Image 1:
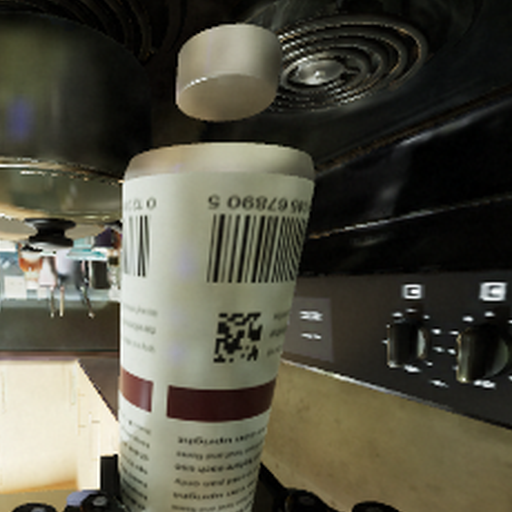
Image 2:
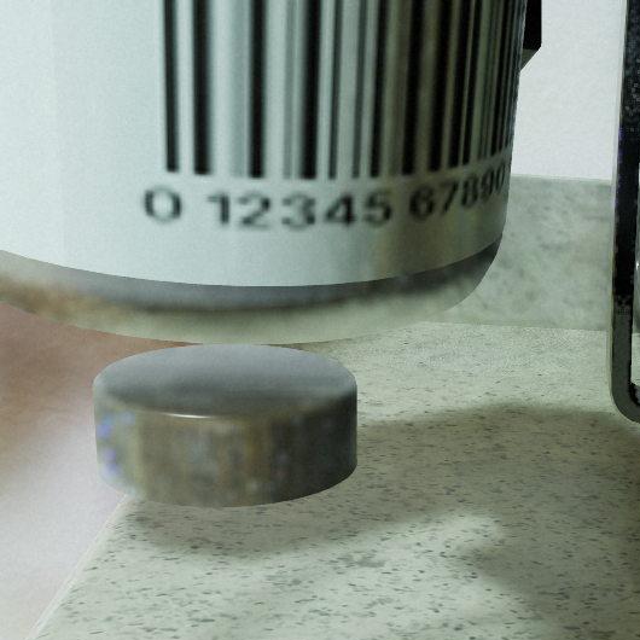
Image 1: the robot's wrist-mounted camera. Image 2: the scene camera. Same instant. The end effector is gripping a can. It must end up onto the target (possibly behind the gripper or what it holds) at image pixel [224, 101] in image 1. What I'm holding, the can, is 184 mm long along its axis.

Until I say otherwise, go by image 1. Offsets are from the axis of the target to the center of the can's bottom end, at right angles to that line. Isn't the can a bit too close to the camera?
No
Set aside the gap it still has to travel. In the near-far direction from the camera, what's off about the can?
It's too far from the camera.
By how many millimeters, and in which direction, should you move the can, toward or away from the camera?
2.6 mm toward the camera
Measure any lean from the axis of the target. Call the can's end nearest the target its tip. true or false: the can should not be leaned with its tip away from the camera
false
